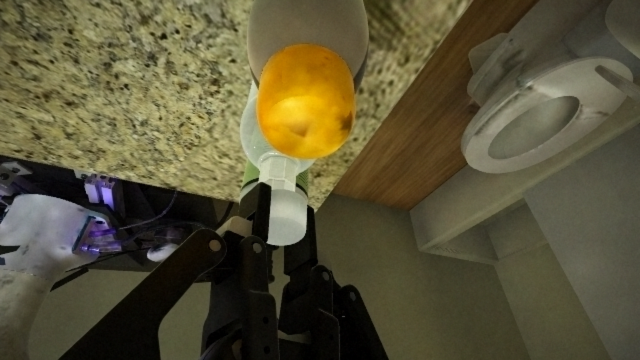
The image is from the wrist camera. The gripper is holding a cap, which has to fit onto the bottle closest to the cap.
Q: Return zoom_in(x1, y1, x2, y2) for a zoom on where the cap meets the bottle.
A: zoom_in(210, 150, 320, 260)
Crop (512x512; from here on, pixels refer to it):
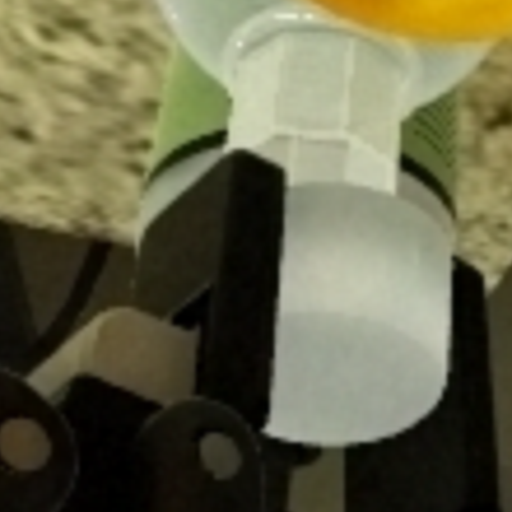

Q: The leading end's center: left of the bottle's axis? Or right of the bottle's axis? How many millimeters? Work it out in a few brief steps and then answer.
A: Leading end at (335, 256), bottle at (311, 180)
Gap along the axis ≈ 12.6 mm
Pushed straight on, it lands at (343, 174)
Its miss has a component of 31.2 px right
Scale that way ≈ 7.73 px/mm
Offset = 31.2 / 7.73 = 4.0 mm
Final answer: Right, 4.0 mm

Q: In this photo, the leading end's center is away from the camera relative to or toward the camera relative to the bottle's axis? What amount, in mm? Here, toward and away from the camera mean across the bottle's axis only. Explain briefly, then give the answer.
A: Leading end at (335, 256), bottle at (311, 180)
Gap along the axis ≈ 12.6 mm
Pushed straight on, it lands at (343, 174)
Its miss has a component of 8.3 px toward the camera
Scale that way ≈ 4.47 px/mm
Offset = 8.3 / 4.47 = 1.9 mm
Final answer: Toward, 1.9 mm

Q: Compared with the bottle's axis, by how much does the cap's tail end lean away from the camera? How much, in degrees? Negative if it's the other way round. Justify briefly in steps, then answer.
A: Leading end at (335, 256)
10 mm back along its center line: (329, 323)
If it were straight, that would be at (329, 327)
The difference has a component of 3.5 px toward the camera
At about 4.16 px/mm, that's 3.5 / 4.16 = 0.8 mm
Its tail end leans asin(0.8 / 10) = 5° that way, so its leading end points away from the camera
Final answer: -5

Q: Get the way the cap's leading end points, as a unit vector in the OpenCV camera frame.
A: [-0.02, -0.74, 0.68]

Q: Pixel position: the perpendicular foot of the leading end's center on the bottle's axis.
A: (302, 261)
